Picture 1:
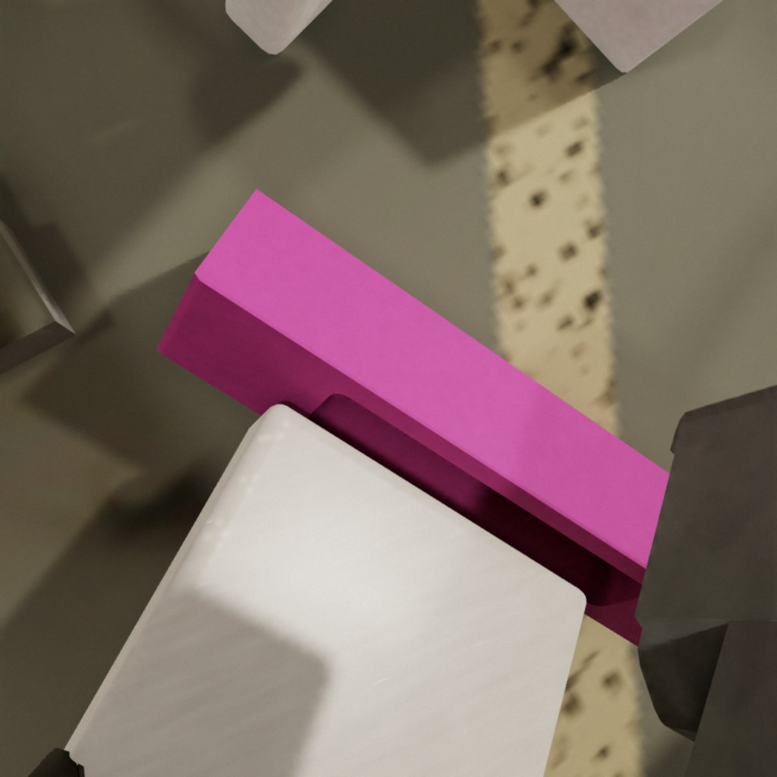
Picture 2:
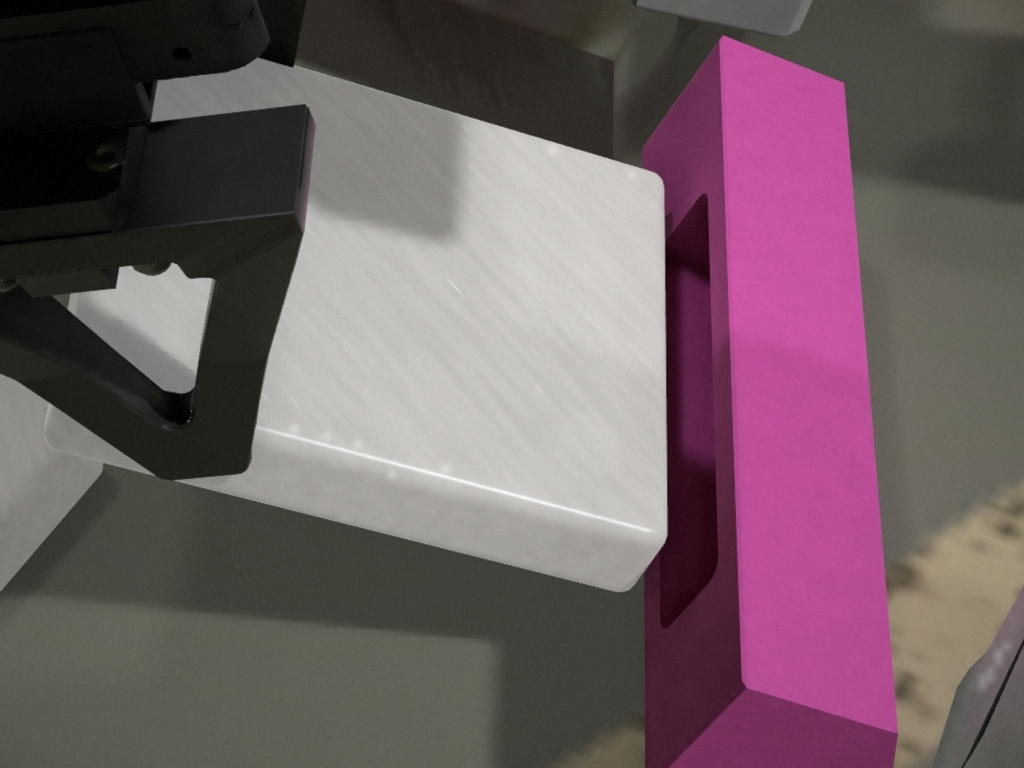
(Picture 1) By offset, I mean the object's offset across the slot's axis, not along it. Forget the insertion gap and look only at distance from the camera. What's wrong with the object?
Too far from the camera.
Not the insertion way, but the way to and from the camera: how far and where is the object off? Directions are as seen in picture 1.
2.2 mm too far from the camera
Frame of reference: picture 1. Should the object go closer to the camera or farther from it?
Closer
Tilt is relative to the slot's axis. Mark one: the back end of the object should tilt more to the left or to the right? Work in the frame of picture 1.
right
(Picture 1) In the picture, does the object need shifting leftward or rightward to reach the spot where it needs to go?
It needs shifting rightward.
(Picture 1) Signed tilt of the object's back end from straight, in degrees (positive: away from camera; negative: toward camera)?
+4.2°
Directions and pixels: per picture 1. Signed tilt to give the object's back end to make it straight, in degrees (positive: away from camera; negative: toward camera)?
-4.2°
